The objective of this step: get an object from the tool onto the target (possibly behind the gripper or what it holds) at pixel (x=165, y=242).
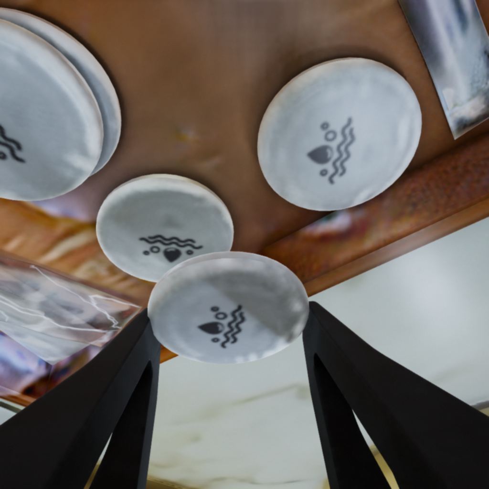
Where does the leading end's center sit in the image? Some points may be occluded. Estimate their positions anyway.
(228, 302)

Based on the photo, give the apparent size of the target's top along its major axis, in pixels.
135 px

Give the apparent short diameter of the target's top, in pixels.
96 px

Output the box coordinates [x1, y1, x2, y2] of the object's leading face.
[152, 247, 304, 344]

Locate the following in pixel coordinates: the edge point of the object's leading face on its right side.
(303, 303)

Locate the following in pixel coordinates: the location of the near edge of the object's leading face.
(235, 247)

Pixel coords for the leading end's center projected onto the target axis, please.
(159, 302)

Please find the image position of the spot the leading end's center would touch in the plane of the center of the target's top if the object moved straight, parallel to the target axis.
(226, 243)

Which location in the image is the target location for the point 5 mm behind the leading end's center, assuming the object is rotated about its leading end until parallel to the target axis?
(229, 317)

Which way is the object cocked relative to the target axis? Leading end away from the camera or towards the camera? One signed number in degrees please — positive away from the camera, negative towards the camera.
-0.1

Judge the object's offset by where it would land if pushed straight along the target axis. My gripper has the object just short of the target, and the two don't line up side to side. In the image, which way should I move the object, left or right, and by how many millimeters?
Left, 19.2 mm

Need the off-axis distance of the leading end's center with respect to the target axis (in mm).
19.2 mm
